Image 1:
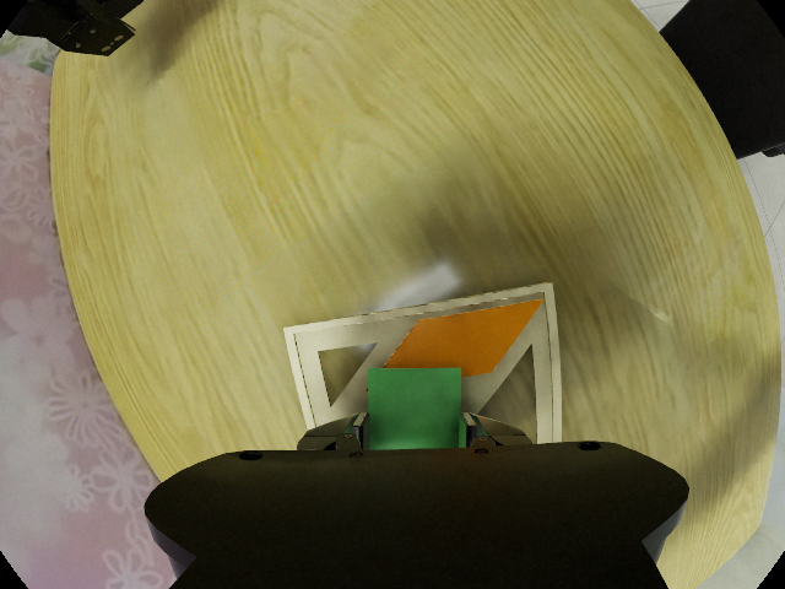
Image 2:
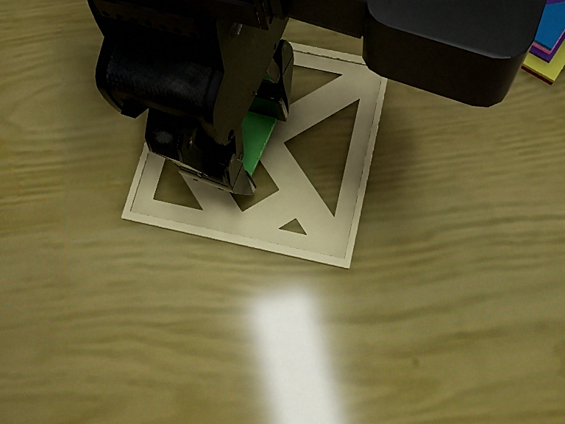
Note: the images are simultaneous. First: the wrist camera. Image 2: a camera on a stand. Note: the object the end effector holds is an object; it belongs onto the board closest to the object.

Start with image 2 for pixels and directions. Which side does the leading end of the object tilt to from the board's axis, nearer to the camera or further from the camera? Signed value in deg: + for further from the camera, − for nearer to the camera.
-7

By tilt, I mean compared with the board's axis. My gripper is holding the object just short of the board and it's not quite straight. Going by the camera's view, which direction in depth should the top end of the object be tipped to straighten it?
Toward the camera

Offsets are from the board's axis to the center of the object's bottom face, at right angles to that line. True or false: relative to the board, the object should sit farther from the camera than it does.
True

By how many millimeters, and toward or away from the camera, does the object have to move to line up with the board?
2.5 mm away from the camera.

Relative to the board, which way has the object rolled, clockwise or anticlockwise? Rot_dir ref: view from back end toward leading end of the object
clockwise

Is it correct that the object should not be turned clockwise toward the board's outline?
Yes
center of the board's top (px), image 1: (437, 433)
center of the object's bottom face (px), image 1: (414, 413)
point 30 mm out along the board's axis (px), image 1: (441, 466)
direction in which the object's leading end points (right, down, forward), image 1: [0.06, 0.14, 0.99]
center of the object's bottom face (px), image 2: (229, 141)
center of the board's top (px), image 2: (261, 138)
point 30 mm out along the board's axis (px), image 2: (259, 115)
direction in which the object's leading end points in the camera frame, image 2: [0.18, 0.38, 0.91]
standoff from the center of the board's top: 6.7 mm
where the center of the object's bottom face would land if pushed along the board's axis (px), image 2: (230, 146)
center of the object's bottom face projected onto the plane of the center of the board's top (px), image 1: (414, 407)
